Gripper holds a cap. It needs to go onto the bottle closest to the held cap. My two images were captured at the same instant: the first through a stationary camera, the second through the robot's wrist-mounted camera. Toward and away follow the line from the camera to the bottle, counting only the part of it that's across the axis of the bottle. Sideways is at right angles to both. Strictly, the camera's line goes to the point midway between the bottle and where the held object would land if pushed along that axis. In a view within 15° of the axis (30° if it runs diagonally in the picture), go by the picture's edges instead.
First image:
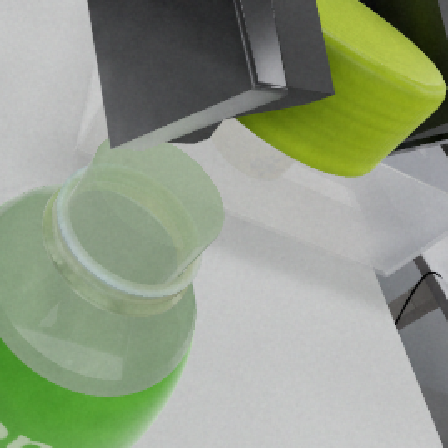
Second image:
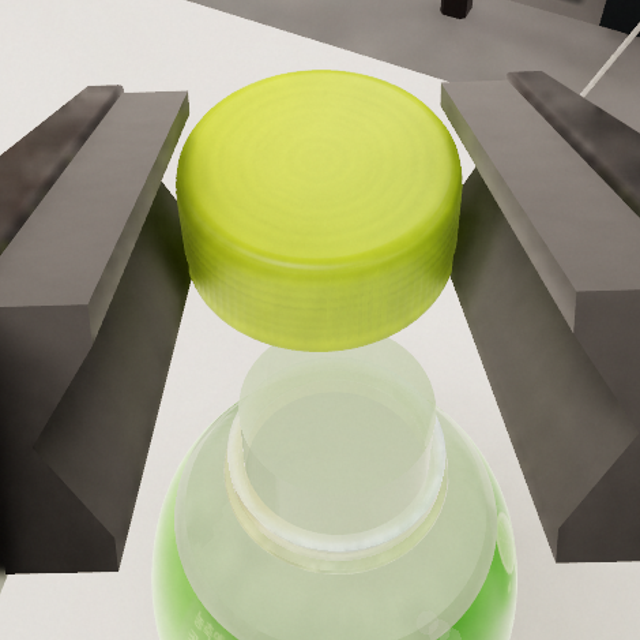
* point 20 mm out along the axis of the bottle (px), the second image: (338, 312)
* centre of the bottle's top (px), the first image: (161, 185)
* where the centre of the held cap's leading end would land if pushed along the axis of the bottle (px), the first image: (183, 209)
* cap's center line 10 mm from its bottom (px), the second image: (318, 178)
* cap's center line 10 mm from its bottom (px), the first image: (330, 32)
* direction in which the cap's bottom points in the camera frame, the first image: [-0.44, 0.69, 0.58]
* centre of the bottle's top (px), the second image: (337, 404)
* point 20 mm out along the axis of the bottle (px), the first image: (224, 101)
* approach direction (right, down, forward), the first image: [-0.43, 0.68, 0.59]
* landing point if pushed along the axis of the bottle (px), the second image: (320, 370)
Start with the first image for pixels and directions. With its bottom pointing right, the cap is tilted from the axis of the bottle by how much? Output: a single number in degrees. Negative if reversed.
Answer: 0
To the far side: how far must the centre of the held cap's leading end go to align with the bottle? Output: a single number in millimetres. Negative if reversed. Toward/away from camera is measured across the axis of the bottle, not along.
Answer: 1.5
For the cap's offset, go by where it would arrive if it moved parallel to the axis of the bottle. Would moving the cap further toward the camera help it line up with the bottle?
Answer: No
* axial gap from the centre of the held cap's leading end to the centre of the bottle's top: 26.7 mm
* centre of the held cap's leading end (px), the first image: (280, 93)
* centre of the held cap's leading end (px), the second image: (319, 239)
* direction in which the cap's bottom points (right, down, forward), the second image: [0.04, 0.61, 0.79]
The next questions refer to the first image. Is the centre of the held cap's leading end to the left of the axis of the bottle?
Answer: no
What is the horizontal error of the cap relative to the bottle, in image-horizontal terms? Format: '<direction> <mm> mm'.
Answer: right 5.5 mm
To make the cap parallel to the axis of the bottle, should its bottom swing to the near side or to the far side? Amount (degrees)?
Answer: far side, 1°
